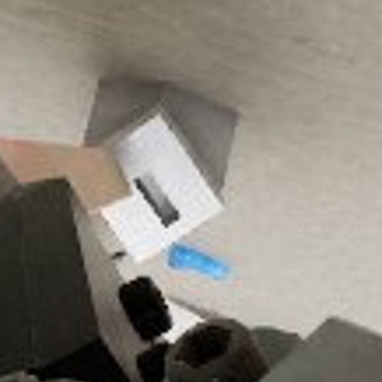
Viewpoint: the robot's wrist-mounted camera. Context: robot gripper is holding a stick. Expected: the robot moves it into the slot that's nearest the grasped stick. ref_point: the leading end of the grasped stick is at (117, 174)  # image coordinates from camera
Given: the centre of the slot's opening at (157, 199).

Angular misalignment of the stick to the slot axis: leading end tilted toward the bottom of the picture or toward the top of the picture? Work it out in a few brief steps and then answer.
Leading end at (117, 174)
50 mm back along its center line: (97, 177)
If it were straight, that would be at (106, 214)
The difference has a component of 36.3 px toward the top of the picture
At about 4.31 px/mm, that's 36.3 / 4.31 = 8.4 mm
Its rear end leans asin(8.4 / 50) = 10° that way, so its leading end points toward the bottom of the picture
Final answer: down
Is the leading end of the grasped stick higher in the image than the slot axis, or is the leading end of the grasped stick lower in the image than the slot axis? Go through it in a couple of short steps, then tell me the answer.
Leading end at (117, 174), slot at (157, 199)
Gap along the axis ≈ 2.0 mm
Pushed straight in, it lands at (118, 173)
Its miss has a component of 25.7 px toward the top of the picture
Scale that way ≈ 3.57 px/mm
Offset = 25.7 / 3.57 = 7.2 mm
Final answer: higher
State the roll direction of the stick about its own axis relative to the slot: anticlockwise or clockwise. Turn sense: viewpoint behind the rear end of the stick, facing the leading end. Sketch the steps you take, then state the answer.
Across its leading end, its midline runs from (110, 159) to (125, 189)
Matched to the slot, that would run from (108, 160) to (127, 188)
So it's rolled about 7° clockwise
Final answer: clockwise
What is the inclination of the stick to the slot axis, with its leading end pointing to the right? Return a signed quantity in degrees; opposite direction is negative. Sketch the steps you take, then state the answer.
Leading end at (117, 174)
50 mm back along its center line: (97, 177)
If it were straight, that would be at (106, 214)
The difference has a component of 9.2 px to the left
At about 4.39 px/mm, that's 9.2 / 4.39 = 2.1 mm
Its rear end leans asin(2.1 / 50) = 2° that way, so its leading end points to the right
Final answer: 2
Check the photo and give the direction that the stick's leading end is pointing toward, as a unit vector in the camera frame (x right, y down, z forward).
[0.13, -0.02, 0.99]
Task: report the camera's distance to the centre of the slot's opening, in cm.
30.1 cm
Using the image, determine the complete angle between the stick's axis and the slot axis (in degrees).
10
